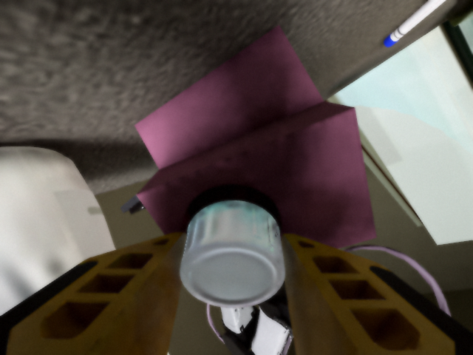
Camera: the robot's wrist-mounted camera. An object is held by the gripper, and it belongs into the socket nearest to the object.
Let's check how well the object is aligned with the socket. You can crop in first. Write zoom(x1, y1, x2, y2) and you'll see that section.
zoom(120, 60, 330, 270)
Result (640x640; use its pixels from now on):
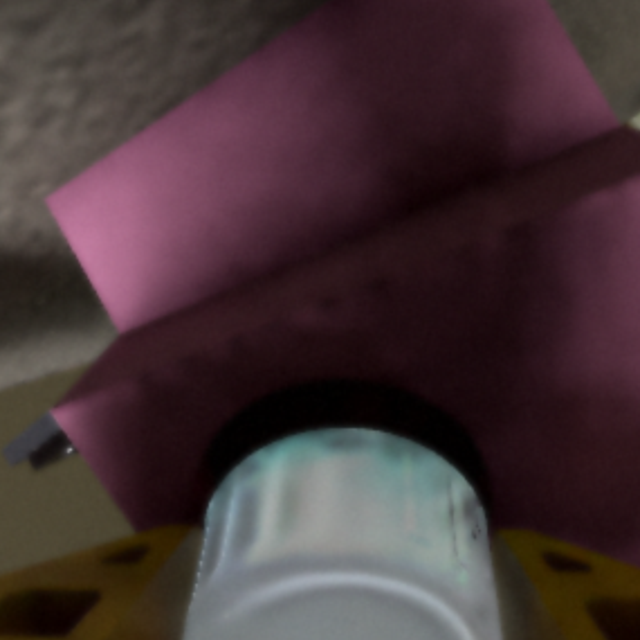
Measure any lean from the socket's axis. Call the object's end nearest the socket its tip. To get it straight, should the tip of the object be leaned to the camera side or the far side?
Lean it 4° to the far side.
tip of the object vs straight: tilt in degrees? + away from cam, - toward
-4°
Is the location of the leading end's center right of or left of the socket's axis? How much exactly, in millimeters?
Right, 0.6 mm
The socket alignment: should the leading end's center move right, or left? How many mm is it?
Left, 0.6 mm
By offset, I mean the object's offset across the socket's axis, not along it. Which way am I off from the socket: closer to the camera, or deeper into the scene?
Deeper into the scene.
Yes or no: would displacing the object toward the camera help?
Yes
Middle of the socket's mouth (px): (342, 513)
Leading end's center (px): (345, 541)
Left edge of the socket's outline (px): (192, 508)
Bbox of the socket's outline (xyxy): [192, 379, 493, 622]
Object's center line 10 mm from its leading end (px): (344, 590)
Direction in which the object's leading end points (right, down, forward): [0.01, -0.48, 0.88]
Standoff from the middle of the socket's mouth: 3.0 mm
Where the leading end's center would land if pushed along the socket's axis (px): (346, 529)
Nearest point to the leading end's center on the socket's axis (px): (342, 525)
